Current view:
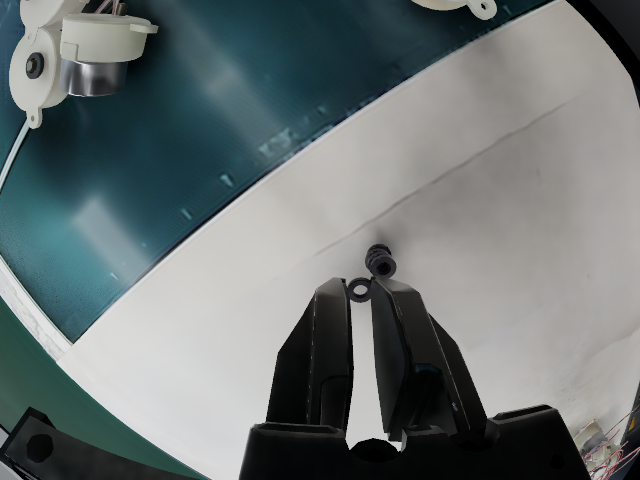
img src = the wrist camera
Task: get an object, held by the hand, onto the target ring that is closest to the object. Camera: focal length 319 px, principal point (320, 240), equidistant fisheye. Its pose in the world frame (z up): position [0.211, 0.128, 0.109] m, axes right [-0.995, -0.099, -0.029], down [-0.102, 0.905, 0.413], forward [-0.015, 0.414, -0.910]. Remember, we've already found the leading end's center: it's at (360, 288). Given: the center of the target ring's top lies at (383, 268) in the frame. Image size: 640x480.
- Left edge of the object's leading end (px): (347, 291)
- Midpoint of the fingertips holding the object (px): (360, 283)
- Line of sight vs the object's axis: 32 degrees
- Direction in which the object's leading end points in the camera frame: [0.04, -0.40, 0.92]
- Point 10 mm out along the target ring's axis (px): (388, 283)
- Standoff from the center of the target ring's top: 5.4 mm
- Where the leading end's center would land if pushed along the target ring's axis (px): (359, 280)
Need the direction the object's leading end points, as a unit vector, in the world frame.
[-0.02, 0.01, -1.00]
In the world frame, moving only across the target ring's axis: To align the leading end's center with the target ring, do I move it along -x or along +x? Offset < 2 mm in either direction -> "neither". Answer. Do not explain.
-x
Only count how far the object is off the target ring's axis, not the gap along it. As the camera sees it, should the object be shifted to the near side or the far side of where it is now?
the near side
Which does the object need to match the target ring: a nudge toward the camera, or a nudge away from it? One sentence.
It needs a nudge toward the camera.
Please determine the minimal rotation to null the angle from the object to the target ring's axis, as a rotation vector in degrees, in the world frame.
[-1, -1, 0]
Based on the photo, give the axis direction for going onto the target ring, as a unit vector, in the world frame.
[0.00, 0.00, -1.00]
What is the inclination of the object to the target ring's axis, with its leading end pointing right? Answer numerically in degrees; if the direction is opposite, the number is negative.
1
